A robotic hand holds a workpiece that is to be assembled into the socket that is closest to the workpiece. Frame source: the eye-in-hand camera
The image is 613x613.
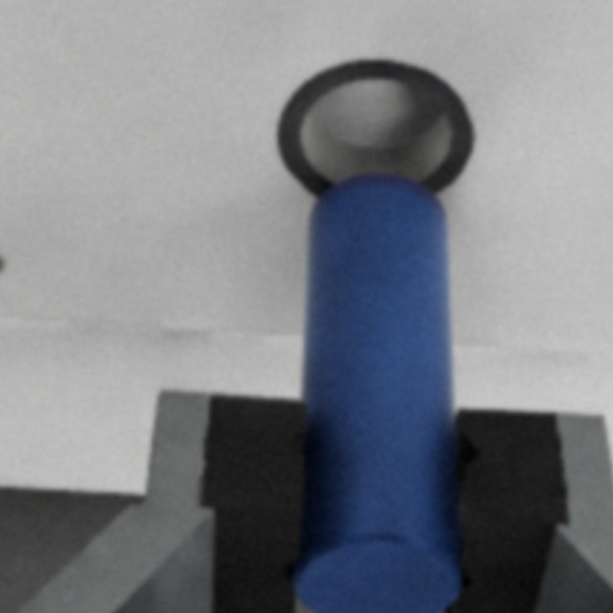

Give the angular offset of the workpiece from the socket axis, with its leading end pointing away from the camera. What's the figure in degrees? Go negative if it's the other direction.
1
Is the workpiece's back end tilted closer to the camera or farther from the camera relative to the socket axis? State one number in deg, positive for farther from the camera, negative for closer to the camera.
-1
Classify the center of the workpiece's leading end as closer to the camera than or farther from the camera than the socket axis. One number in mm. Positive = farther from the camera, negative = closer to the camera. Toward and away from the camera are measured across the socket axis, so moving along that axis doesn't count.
9.9
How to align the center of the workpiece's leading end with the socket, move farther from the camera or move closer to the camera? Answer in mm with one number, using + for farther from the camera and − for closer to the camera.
-9.9
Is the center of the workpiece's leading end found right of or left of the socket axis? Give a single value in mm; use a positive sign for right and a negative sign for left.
0.3
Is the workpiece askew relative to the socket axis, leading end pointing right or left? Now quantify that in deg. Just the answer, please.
0 deg
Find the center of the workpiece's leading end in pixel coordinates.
(377, 223)
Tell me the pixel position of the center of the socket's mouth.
(375, 139)
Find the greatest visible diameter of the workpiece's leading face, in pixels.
140 px
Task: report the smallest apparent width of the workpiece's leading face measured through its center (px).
104 px
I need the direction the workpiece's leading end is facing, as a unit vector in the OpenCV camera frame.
[0.01, -0.79, 0.62]
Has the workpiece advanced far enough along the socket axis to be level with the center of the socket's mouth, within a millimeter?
no
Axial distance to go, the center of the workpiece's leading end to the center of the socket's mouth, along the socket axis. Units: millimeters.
3.0 mm
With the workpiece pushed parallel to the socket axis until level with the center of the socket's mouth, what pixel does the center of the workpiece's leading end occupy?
(378, 205)
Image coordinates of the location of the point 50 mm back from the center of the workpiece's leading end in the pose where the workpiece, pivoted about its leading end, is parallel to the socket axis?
(375, 590)
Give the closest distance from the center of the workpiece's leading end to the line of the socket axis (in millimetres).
9.9 mm
